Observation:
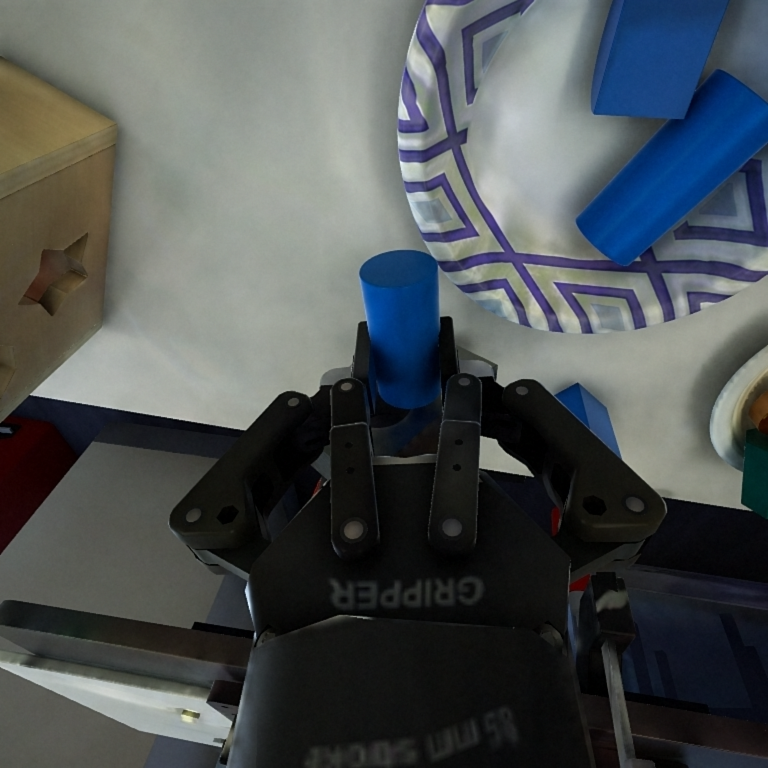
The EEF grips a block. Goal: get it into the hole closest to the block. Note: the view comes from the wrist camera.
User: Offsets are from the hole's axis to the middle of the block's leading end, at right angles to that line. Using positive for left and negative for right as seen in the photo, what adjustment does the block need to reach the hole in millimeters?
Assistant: +15 mm
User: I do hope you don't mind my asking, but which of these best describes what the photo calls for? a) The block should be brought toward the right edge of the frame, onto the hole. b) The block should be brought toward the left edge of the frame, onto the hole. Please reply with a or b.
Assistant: b
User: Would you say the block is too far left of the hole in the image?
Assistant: No
